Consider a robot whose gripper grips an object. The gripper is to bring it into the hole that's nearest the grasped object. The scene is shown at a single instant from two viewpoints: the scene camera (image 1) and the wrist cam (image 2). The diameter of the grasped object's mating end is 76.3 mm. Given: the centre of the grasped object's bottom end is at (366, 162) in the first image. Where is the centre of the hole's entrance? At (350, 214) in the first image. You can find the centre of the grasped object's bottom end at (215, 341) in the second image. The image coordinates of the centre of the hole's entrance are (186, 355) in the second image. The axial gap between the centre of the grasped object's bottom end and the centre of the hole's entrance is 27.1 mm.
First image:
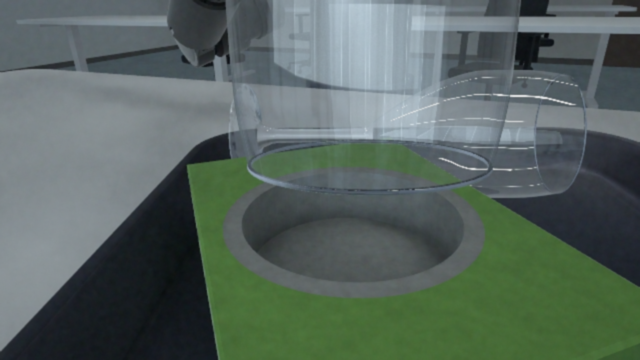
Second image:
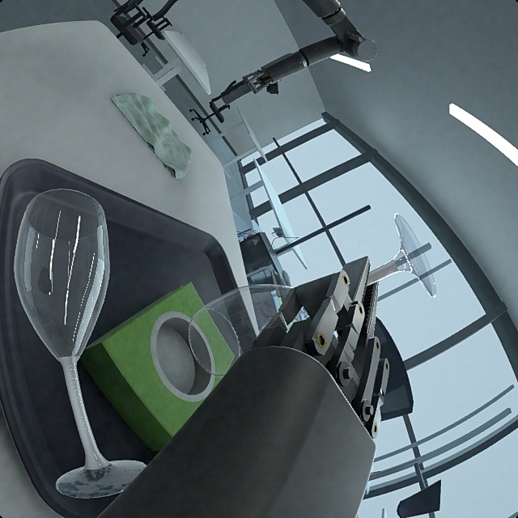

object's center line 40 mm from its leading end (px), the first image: (368, 22)

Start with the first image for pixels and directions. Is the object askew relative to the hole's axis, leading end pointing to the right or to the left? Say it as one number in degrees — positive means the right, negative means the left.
+1

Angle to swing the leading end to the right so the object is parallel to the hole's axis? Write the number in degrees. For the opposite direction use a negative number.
-1

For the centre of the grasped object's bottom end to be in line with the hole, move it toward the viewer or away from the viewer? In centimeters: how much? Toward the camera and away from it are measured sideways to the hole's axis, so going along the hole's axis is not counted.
away, 1.70 cm
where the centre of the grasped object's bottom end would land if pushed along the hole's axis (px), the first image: (363, 239)

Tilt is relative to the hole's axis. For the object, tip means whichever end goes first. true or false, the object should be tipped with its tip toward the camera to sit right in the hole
false

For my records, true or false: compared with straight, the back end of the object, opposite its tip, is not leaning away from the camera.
False
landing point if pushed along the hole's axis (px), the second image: (195, 349)
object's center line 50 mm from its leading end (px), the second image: (256, 326)
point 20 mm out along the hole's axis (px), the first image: (351, 163)

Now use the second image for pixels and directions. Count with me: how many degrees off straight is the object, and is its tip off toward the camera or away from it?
9 degrees, away from the camera.

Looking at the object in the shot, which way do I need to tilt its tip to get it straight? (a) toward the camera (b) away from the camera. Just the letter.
a
